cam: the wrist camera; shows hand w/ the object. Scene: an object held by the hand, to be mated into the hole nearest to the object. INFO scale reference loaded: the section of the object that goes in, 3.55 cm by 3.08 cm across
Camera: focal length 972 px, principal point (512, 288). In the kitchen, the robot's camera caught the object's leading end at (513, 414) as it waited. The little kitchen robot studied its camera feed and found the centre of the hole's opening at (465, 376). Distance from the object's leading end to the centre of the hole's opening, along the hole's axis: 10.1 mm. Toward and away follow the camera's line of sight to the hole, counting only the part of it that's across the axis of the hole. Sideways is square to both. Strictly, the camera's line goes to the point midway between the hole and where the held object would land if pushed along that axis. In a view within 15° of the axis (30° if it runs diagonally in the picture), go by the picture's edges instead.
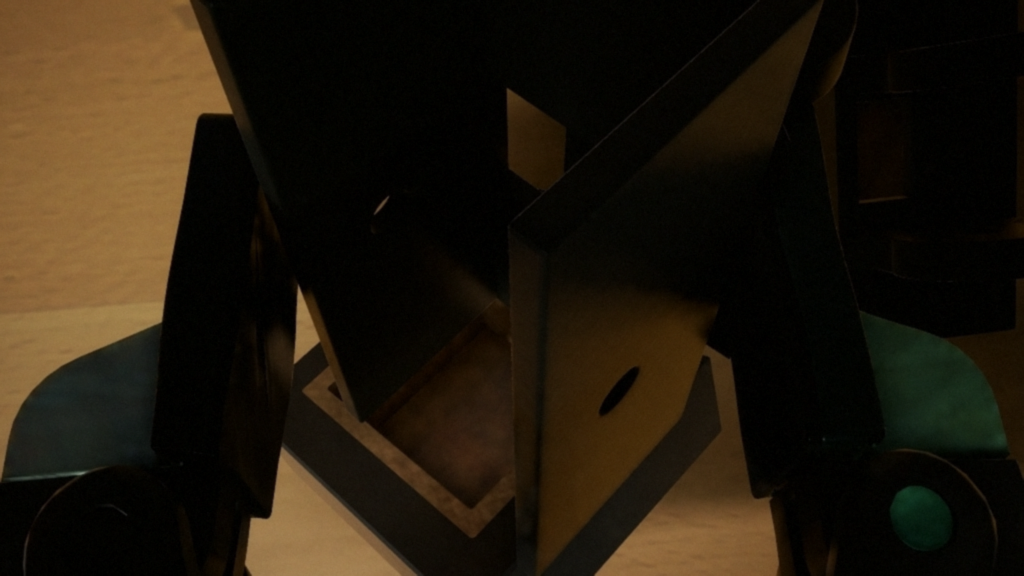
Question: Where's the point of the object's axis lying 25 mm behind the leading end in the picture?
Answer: (510, 328)
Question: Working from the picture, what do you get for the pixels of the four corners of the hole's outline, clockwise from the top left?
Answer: (326, 388), (460, 266), (614, 362), (471, 510)
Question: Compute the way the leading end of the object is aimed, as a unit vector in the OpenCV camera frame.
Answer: [0.02, 0.52, 0.85]
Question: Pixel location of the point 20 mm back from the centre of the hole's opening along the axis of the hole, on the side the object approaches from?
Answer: (427, 297)
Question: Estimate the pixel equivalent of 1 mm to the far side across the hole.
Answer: 4.9
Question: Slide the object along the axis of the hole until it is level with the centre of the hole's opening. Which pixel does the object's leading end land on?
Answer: (530, 451)
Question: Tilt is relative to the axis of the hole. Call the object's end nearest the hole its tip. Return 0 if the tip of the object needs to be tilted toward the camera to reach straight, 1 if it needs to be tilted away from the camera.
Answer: 0
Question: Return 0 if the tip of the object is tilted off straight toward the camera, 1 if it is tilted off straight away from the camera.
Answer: 1
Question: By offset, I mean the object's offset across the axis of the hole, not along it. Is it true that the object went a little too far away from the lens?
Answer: No
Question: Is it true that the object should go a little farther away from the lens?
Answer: Yes
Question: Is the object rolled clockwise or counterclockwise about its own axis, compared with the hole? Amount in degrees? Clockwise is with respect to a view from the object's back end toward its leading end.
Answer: 1° counterclockwise
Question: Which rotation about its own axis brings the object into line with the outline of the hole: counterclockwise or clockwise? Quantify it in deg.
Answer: 1° clockwise
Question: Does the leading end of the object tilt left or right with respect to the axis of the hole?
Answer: Left
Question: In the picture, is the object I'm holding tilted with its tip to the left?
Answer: Yes
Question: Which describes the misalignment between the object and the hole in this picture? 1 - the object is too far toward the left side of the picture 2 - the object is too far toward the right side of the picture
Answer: 2
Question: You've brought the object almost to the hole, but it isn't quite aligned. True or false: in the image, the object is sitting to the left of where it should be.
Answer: False
